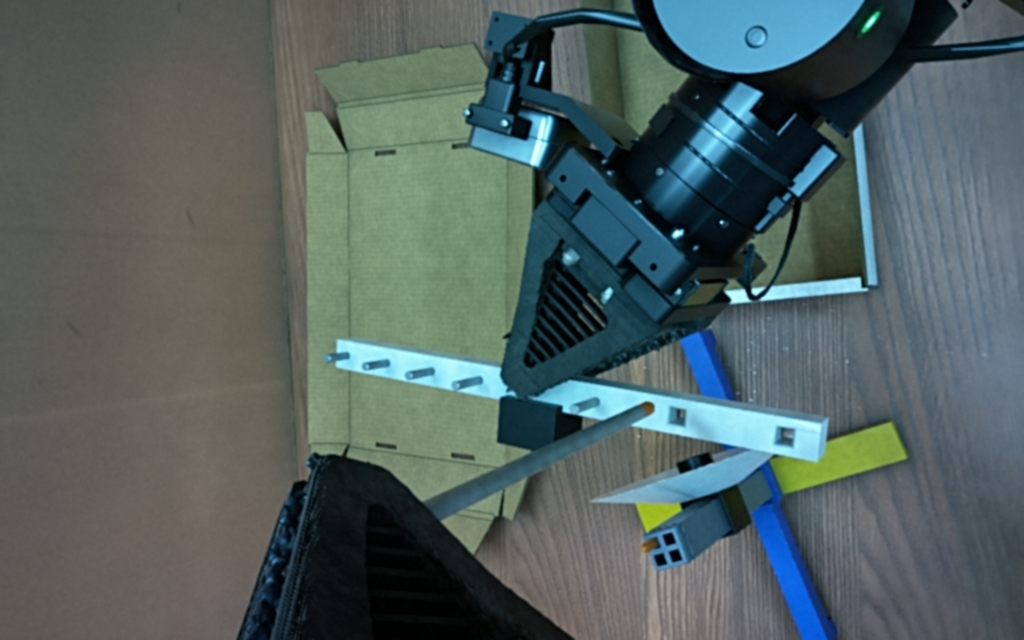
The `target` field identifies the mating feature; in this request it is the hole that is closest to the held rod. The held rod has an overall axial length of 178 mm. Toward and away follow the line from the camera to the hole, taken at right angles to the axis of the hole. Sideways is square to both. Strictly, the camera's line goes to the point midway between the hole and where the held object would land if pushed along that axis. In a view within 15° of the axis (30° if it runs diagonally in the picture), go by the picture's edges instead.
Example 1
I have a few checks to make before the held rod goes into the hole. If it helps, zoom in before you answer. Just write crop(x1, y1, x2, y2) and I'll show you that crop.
crop(610, 360, 710, 460)
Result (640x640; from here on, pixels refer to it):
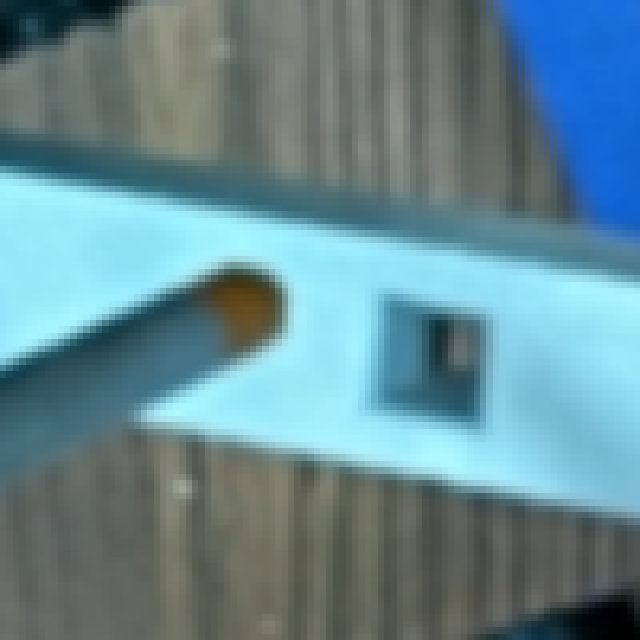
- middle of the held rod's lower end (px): [268, 297]
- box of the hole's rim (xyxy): [372, 303, 484, 424]
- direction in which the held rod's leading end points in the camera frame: [0.49, -0.07, 0.87]
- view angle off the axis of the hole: 20.7 degrees
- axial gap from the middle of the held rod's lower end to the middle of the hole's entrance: 22.2 mm
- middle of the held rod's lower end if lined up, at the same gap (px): [298, 420]
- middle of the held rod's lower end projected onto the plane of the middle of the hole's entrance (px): [399, 247]
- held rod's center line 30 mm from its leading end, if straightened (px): [61, 375]
